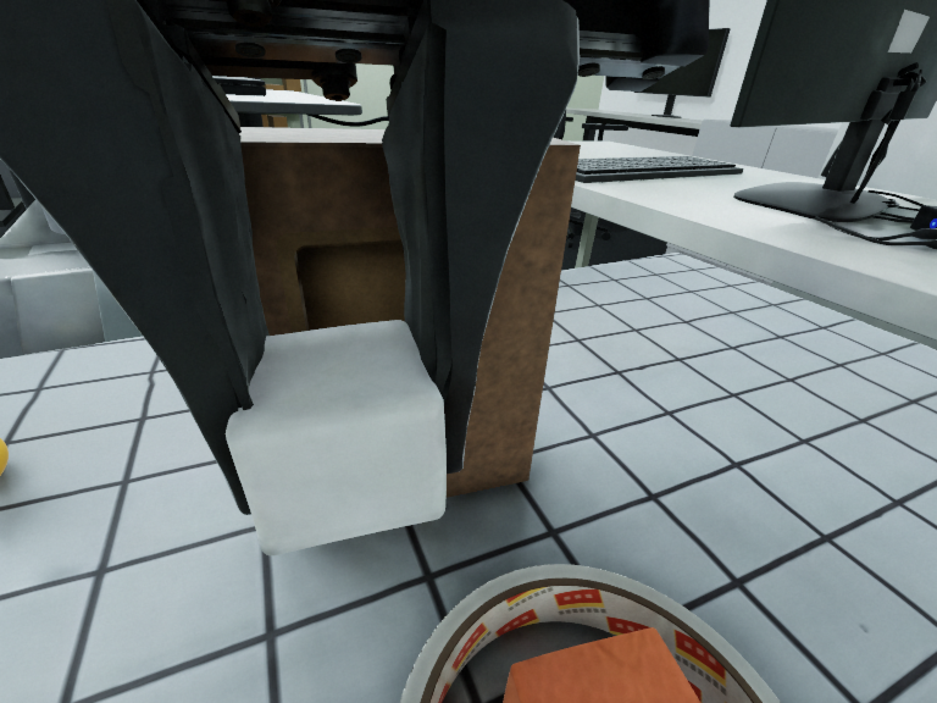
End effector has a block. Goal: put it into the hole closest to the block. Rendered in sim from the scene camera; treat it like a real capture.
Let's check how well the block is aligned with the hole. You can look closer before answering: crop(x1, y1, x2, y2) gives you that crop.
crop(40, 213, 530, 703)
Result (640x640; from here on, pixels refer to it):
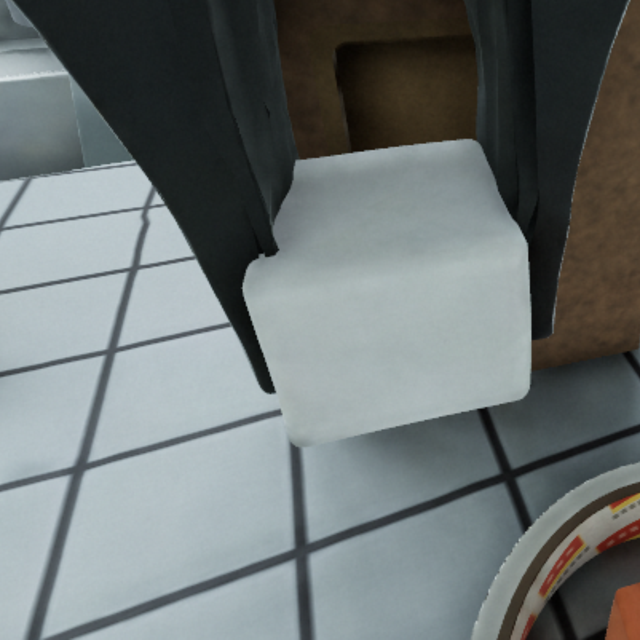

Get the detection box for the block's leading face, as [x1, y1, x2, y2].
[274, 133, 486, 301]

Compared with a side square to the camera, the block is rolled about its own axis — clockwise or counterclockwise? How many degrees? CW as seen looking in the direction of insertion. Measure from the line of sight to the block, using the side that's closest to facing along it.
counterclockwise, 1°

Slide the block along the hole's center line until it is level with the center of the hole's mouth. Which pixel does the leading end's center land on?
[384, 144]

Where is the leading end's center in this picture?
[392, 219]

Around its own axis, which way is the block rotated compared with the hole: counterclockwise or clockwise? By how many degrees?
counterclockwise, 1°

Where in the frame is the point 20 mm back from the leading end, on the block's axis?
[400, 291]

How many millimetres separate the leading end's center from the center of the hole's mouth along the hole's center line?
28 mm

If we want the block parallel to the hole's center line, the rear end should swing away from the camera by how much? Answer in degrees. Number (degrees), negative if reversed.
3

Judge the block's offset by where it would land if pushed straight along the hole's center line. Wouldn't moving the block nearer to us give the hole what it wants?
Yes

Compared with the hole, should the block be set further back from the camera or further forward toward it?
Further forward

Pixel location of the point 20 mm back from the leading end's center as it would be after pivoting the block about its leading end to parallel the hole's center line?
[399, 298]

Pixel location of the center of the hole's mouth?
[438, 115]

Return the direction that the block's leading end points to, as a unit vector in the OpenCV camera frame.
[-0.30, -0.45, 0.84]
